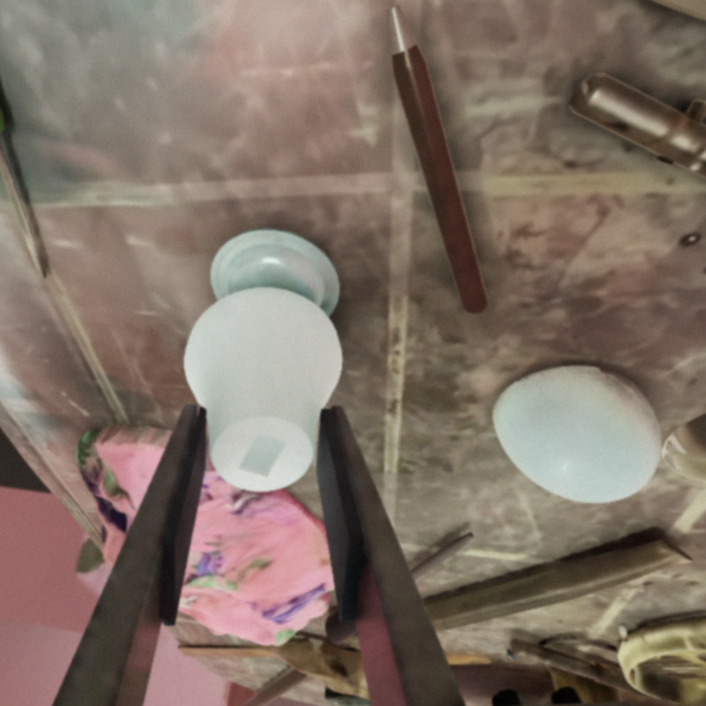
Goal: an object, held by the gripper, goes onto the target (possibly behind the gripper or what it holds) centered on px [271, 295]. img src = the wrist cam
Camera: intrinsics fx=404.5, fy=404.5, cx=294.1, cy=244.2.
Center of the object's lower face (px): [264, 352]
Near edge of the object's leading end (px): [280, 287]
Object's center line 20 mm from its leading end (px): [263, 388]
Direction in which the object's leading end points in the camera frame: [-0.06, -0.36, 0.93]
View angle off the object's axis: 36°
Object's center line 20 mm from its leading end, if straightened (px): [252, 395]
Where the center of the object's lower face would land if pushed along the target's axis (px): [268, 336]

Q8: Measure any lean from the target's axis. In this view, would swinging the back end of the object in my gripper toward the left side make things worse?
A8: No

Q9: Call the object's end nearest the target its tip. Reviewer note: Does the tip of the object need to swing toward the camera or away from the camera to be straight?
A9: The tip needs to swing 13° toward the camera.

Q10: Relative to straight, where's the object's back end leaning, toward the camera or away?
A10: It's leaning toward the camera.

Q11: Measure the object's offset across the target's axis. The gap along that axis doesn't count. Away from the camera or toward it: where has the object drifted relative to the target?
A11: Away from it
